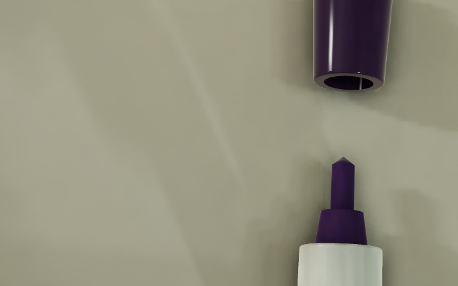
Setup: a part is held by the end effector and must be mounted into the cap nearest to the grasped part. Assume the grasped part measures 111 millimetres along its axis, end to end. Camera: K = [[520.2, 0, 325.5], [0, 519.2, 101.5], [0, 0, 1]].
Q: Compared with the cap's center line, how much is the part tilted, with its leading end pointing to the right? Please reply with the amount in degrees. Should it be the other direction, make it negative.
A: -1
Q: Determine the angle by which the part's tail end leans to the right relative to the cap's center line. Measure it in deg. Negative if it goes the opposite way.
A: 1
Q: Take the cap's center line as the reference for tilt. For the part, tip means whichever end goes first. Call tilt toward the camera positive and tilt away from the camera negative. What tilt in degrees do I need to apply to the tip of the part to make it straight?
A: +7°
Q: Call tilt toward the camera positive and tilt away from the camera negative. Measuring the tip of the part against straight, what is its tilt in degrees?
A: -7°
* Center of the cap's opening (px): [348, 83]
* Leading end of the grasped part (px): [343, 156]
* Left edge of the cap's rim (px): [323, 82]
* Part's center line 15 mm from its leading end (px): [341, 227]
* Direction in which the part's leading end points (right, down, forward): [0.04, -0.93, 0.35]
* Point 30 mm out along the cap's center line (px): [341, 219]
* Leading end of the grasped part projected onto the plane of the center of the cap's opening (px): [347, 82]
